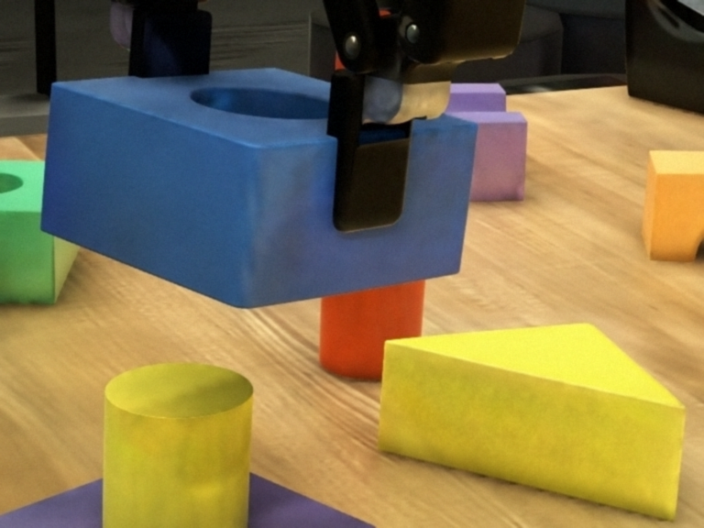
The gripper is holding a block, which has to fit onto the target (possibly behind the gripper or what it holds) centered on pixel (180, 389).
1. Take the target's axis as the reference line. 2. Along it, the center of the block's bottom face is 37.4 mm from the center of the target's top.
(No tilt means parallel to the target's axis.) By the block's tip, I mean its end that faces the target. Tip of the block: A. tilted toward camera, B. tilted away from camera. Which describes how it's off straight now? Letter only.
A

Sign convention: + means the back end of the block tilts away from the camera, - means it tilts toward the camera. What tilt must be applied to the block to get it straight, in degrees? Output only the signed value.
-3

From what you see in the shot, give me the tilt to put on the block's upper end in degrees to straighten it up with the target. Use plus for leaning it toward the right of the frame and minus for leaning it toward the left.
-5°

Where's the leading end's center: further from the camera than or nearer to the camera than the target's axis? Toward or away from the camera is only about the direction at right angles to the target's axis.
nearer

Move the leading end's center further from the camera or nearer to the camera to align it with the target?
further
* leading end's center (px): (252, 252)
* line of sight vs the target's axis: 68 deg
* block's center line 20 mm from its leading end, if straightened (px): (253, 174)
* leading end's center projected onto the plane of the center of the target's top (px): (251, 392)
